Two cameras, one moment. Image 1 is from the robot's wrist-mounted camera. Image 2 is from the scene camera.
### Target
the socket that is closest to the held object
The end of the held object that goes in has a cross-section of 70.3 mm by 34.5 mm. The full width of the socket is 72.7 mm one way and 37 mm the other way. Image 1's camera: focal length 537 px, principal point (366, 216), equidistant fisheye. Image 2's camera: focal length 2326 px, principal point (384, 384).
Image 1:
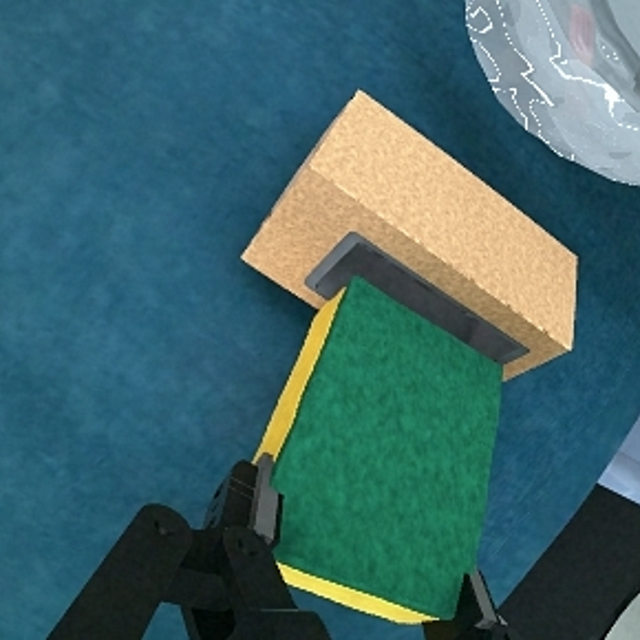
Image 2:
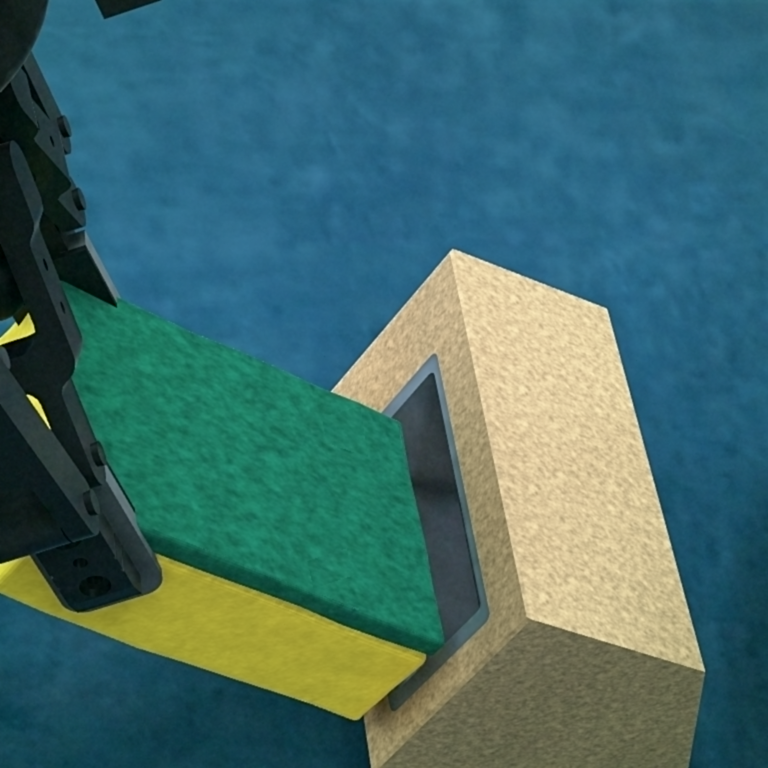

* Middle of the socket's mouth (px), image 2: (412, 529)

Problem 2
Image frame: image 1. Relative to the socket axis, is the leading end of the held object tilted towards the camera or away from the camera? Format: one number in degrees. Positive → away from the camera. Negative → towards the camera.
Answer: +5.0
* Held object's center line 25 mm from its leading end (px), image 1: (394, 393)

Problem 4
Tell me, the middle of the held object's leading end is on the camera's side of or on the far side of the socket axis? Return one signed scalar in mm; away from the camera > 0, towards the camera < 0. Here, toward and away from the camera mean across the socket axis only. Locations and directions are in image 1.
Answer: +11.6

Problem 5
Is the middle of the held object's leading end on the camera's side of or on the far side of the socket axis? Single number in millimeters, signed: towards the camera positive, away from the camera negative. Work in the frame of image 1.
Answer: -11.6
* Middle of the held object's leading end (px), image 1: (408, 340)
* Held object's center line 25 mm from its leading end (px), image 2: (297, 536)
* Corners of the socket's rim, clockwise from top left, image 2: (434, 368), (481, 607), (390, 698), (353, 460)
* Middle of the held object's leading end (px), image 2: (382, 569)
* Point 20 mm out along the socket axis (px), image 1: (400, 362)

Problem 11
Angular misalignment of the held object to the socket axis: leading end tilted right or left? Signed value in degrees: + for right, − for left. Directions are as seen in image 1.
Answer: -2.1

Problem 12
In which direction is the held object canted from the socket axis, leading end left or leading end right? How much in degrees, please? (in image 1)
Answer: 2.1° left
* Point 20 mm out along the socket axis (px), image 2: (341, 507)
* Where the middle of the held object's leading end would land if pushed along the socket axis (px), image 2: (391, 572)

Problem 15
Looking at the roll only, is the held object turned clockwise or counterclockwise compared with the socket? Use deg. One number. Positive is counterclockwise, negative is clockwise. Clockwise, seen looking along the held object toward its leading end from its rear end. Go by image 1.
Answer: +1.4

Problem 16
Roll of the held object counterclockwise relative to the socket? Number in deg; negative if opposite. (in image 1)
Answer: +1.4
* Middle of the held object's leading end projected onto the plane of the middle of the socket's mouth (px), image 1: (410, 335)
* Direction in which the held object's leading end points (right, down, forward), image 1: [0.26, -0.59, 0.76]
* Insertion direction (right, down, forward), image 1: [0.30, -0.65, 0.70]
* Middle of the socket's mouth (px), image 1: (415, 318)

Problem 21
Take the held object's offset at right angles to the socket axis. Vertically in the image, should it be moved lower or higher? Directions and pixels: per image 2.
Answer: Higher
